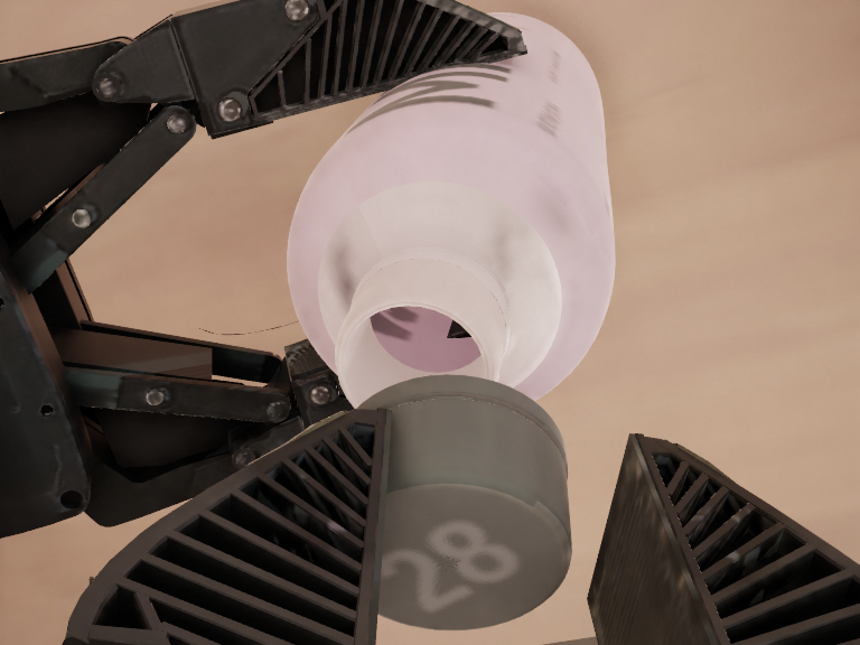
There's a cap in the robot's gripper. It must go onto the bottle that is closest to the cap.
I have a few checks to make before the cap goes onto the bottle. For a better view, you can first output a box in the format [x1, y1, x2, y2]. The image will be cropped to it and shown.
[230, 235, 640, 645]
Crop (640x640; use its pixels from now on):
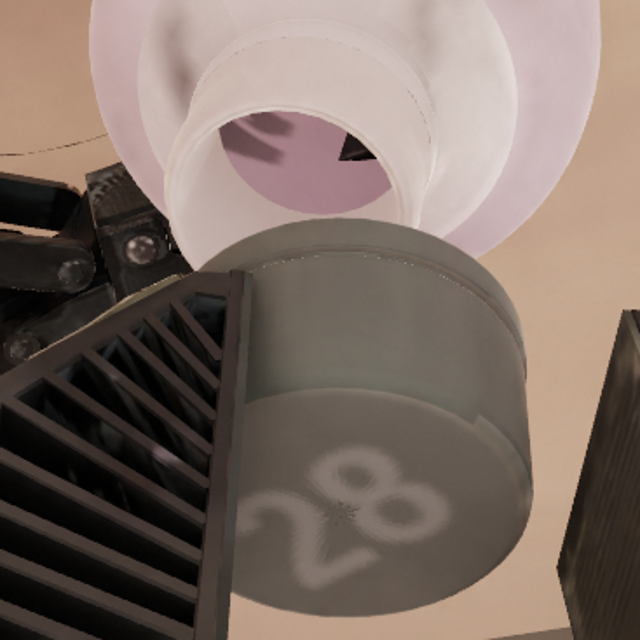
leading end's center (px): [343, 348]
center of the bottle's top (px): [286, 212]
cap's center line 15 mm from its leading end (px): [341, 490]
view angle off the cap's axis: 46 degrees
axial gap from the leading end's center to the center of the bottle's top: 1.74 cm
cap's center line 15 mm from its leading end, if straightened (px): [318, 461]
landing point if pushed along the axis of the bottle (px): [366, 245]

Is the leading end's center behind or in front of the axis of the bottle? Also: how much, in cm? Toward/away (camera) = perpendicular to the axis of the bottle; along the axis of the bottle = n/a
behind, 0.11 cm

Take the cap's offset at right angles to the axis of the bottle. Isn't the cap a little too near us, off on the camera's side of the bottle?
No

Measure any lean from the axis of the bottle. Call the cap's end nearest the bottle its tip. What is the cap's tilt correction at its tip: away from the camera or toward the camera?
The tip needs 10° away from the camera.

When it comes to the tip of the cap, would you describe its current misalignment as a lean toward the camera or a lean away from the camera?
Toward

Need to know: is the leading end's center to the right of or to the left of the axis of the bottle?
right

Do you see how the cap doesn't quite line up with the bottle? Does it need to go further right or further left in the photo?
It needs to go further left.

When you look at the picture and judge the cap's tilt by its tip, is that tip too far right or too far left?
The tip is too far left.

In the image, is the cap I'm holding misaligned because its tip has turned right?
No
